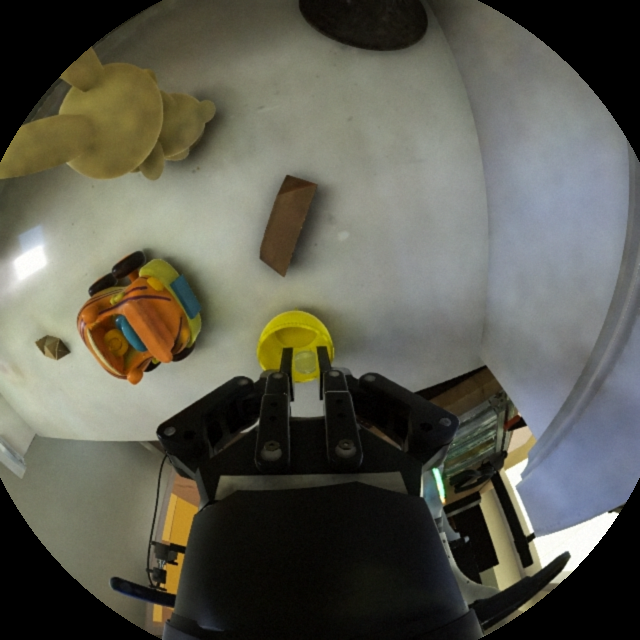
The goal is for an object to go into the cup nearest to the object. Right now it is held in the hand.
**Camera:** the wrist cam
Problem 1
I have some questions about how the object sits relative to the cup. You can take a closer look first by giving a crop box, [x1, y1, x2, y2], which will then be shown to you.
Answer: [220, 280, 370, 430]
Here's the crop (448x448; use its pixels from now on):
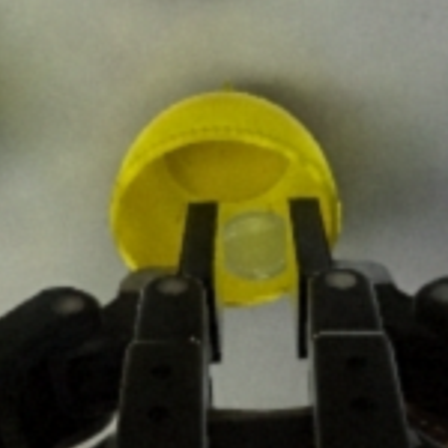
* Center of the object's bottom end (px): (256, 240)
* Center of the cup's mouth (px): (224, 229)
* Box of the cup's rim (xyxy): [119, 141, 330, 302]
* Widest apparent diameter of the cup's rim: 212 px
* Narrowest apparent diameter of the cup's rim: 160 px
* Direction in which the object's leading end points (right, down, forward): [-0.07, -0.44, 0.89]
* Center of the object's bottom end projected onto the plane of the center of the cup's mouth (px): (256, 230)
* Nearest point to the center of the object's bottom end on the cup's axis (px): (224, 238)
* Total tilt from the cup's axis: 6°
